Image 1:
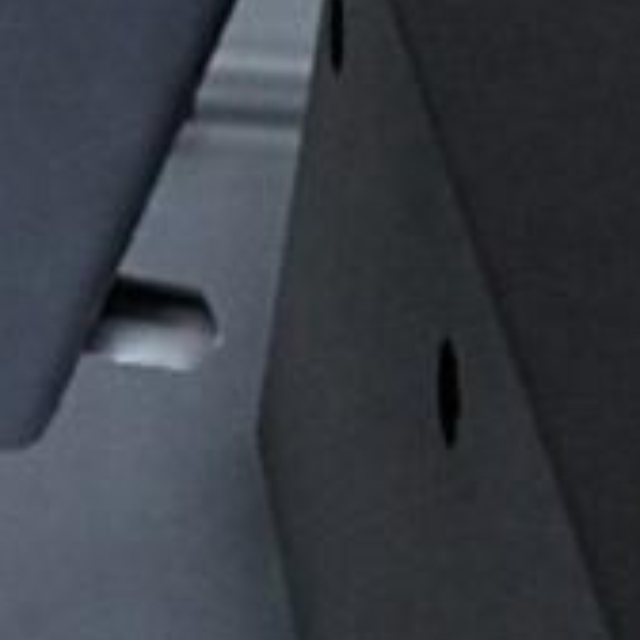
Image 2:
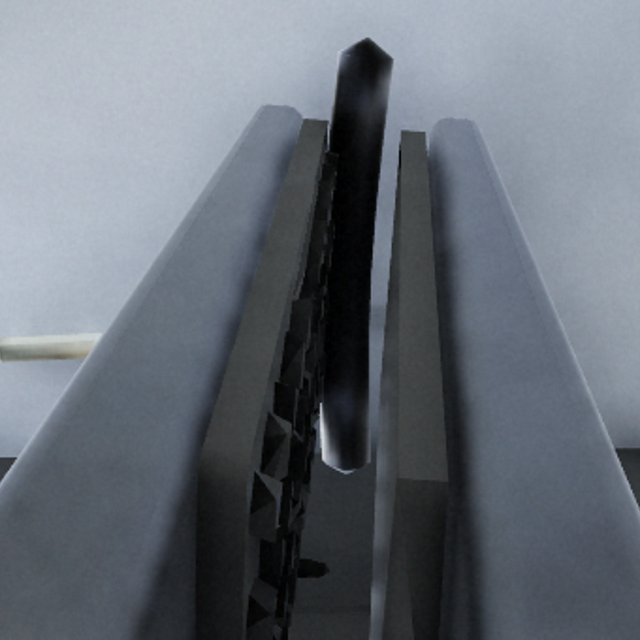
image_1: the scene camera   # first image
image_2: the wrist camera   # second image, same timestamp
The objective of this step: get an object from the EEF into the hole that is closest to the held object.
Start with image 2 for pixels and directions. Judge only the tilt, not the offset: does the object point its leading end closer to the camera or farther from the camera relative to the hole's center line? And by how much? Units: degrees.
10 deg farther
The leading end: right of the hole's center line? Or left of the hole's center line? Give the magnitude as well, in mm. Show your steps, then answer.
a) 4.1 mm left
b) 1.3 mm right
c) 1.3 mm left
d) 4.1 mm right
Leading end at (344, 474), hole at (297, 567)
Gap along the axis ≈ 9.2 mm
Pushed straight in, it lands at (342, 567)
Its miss has a component of 44.4 px right
Scale that way ≈ 10.8 px/mm
Offset = 44.4 / 10.8 = 4.1 mm
Final answer: d
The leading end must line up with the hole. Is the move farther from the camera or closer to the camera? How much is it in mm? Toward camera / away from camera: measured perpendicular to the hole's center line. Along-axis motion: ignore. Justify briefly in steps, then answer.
Image 2: leading end at (344, 474), hole at (297, 567)
Image 1: leading end at (228, 335), hole at (448, 392)
Let g be the gap along the axis, d the offset away from image 2's camera, and s the offset to the right in image 2
s ≈ 4.1 mm
In image 2 it looks 8.2 mm out along the axis: 0.89 g + 0.46 d - 0.01 s = 8.2
In image 1 it looks -2.1 mm across the axis (down is positive): 0.84 d - 0.54 s = -2.1
Solving: g = 9.2 mm, d = 0.1 mm
Final answer: 0.1 mm closer
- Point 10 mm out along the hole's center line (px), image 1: (217, 384)
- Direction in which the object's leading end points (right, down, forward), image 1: [0.89, 0.24, 0.40]
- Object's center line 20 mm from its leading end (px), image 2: (353, 270)
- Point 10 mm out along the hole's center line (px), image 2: (299, 465)
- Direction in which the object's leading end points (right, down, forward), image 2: [-0.05, 0.94, 0.34]
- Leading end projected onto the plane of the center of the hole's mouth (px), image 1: (434, 344)
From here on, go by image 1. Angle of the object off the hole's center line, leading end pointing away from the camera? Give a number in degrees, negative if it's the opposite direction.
5
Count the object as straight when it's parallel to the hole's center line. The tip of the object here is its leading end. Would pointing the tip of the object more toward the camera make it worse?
No
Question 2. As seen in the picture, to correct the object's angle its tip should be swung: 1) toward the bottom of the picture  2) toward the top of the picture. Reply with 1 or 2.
2
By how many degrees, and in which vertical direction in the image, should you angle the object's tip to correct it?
8° up
